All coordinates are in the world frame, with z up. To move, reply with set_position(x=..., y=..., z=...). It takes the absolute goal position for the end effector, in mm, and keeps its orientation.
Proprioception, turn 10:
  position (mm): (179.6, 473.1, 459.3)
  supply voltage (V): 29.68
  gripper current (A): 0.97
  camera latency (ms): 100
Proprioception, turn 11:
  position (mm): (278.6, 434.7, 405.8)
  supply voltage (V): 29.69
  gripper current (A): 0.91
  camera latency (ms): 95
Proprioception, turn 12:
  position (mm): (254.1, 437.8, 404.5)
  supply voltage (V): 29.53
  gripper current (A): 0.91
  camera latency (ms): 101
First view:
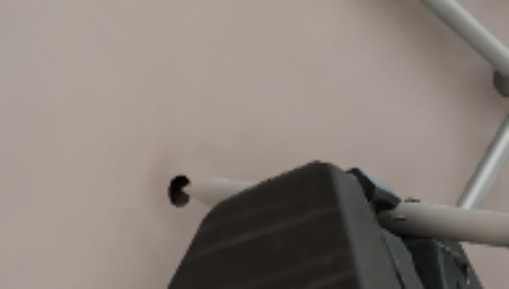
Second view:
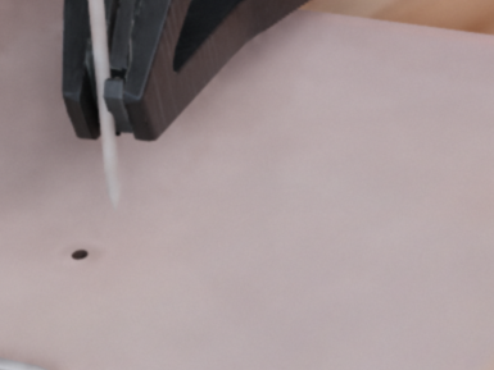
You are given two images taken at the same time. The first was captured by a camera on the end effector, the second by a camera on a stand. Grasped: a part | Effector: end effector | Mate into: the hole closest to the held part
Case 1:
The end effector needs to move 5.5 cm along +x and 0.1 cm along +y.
set_position(x=309.1, y=438.8, z=404.5)
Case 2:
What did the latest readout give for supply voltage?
29.53 V
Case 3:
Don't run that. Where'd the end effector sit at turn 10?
(179.6, 473.1, 459.3)
